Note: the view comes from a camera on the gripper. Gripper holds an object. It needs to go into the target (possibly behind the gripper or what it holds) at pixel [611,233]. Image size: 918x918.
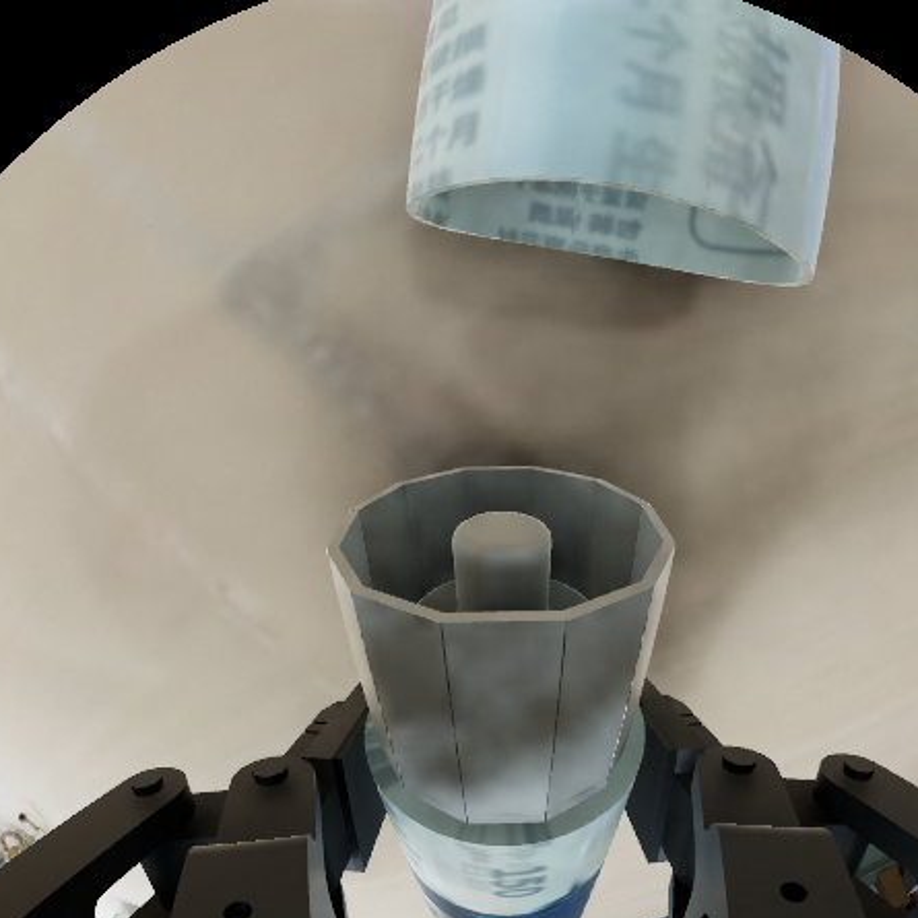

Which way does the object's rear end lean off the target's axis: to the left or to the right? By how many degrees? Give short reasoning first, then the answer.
Leading end at (500, 519)
50 mm back along its center line: (504, 769)
If it were straight, that would be at (475, 770)
The difference has a component of 28.2 px to the right
At about 5.35 px/mm, that's 28.2 / 5.35 = 5.3 mm
Its rear end leans asin(5.3 / 50) = 6° that way, so its leading end points to the left
So: Right, 6 deg
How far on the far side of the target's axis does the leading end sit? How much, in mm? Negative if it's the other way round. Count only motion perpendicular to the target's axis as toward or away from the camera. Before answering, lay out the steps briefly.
Leading end at (500, 519), target at (611, 233)
Gap along the axis ≈ 36.1 mm
Pushed straight in, it lands at (537, 205)
Its miss has a component of 17.3 px nearer to the camera
Scale that way ≈ 1.66 px/mm
Offset = 17.3 / 1.66 = 10.4 mm
So: -10.4
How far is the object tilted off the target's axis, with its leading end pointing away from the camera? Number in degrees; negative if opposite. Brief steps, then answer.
Leading end at (500, 519)
50 mm back along its center line: (504, 769)
If it were straight, that would be at (475, 770)
The difference has a component of 4.7 px further from the camera
At about 4.31 px/mm, that's 4.7 / 4.31 = 1.1 mm
Its rear end leans asin(1.1 / 50) = 1° that way, so its leading end points nearer to the camera
So: -1
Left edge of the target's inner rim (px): (422, 218)
